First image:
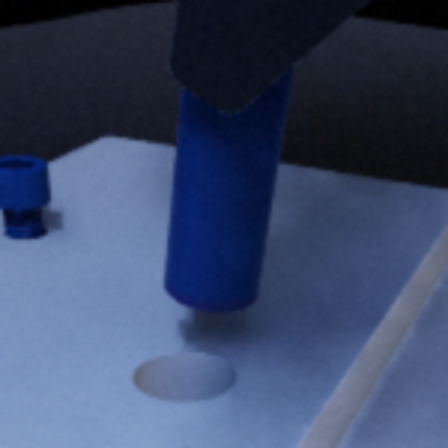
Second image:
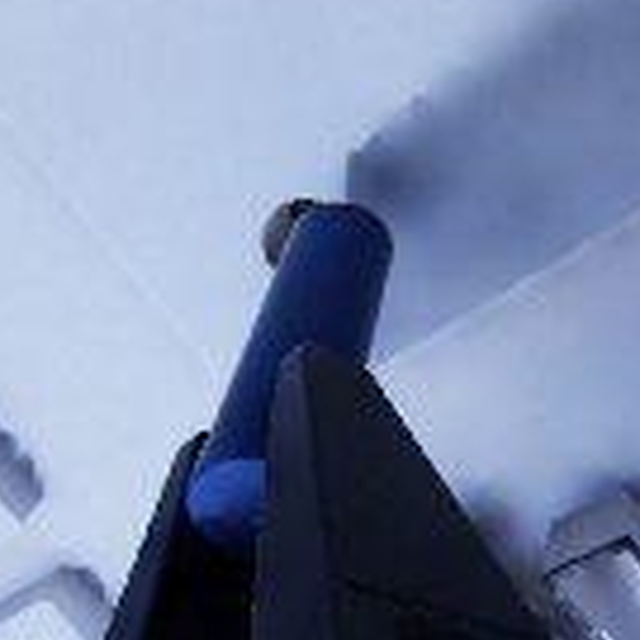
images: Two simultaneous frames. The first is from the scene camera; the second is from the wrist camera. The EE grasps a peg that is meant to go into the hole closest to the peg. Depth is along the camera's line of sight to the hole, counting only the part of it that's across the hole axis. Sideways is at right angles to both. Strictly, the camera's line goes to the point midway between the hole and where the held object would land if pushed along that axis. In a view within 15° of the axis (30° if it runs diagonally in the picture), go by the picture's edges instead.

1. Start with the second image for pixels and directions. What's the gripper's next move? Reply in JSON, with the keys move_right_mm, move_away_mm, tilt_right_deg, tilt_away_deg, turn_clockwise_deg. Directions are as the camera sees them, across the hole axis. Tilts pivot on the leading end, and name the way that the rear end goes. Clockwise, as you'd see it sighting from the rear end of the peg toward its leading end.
{"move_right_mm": -4.2, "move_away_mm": 10.0, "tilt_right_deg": -7, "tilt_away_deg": -4, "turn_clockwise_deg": 0}
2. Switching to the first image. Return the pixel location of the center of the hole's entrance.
(185, 375)
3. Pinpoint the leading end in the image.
(211, 291)
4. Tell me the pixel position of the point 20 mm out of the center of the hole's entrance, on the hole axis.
(182, 261)
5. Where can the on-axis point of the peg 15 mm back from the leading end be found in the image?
(221, 207)
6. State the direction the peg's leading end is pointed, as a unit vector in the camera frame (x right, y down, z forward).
[-0.18, 0.80, 0.57]
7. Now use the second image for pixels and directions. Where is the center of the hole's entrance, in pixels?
(310, 245)
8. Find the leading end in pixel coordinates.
(342, 244)
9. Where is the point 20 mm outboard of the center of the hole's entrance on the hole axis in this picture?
(271, 312)
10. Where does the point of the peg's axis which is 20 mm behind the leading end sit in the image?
(314, 332)
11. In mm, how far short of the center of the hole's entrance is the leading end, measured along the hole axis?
10.7 mm
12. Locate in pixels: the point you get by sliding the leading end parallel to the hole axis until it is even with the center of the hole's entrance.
(359, 212)
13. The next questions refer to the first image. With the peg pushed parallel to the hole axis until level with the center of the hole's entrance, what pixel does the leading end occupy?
(211, 347)
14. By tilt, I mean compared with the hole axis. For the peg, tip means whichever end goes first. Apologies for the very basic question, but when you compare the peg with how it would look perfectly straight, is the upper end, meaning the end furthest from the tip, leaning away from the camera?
No
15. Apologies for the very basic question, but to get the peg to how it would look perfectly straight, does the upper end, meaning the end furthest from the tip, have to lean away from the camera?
Yes
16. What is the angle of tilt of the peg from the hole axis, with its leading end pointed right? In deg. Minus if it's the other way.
-6.5
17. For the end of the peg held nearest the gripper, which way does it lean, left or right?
right
